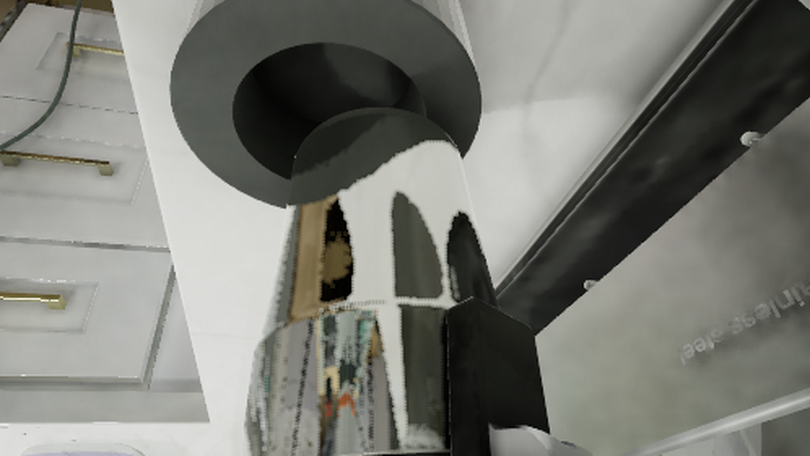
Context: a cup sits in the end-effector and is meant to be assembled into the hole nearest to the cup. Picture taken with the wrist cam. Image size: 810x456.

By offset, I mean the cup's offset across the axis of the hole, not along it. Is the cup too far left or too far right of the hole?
right
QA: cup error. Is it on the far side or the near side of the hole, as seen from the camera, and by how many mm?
Far side, 14 mm
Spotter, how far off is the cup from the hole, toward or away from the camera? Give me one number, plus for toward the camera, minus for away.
-14 mm
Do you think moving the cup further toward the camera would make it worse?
No
